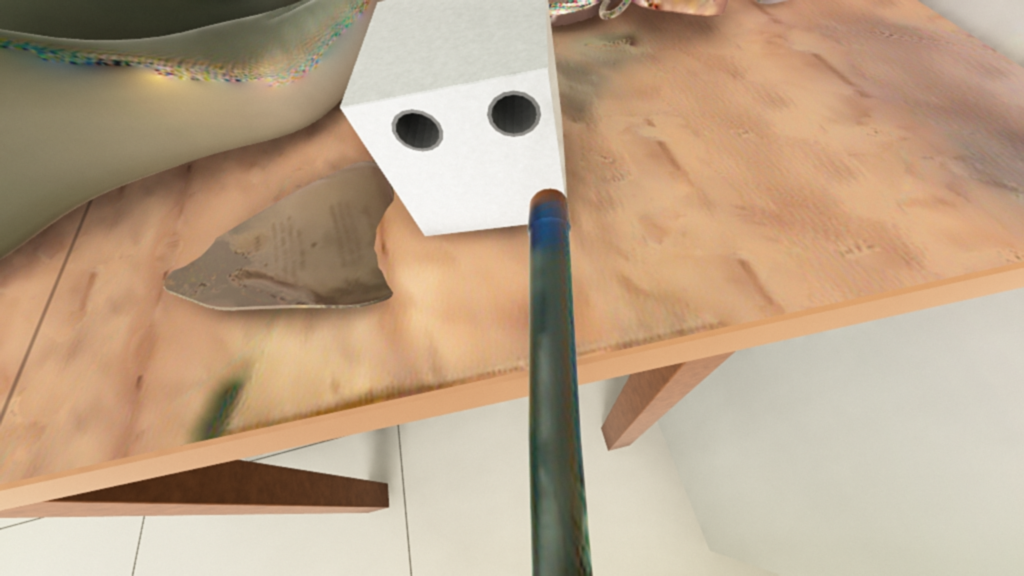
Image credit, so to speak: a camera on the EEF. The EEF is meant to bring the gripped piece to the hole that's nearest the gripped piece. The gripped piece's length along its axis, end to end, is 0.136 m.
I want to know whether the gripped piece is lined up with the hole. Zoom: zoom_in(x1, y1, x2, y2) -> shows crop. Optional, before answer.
zoom_in(310, 20, 710, 420)
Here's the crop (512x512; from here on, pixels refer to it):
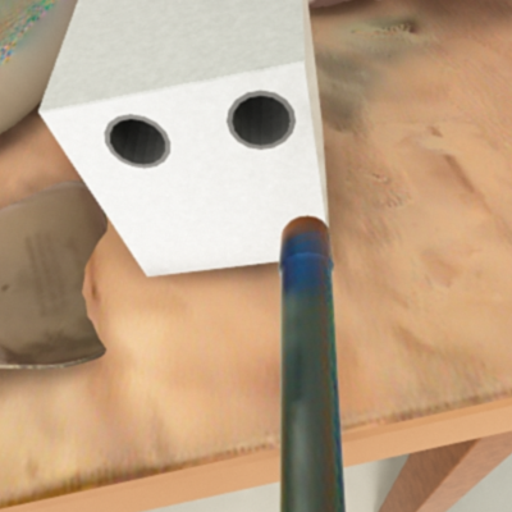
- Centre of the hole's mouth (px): (261, 121)
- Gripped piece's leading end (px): (305, 227)
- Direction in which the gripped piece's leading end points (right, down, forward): [0.02, -0.87, 0.49]
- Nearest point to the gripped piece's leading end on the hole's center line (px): (258, 240)
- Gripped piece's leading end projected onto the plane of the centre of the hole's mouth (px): (301, 107)
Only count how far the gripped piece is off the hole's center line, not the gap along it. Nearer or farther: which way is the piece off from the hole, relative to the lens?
Nearer
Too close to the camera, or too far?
Too close.
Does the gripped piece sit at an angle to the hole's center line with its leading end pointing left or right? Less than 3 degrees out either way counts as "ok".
ok
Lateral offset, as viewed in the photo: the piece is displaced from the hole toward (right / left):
Right
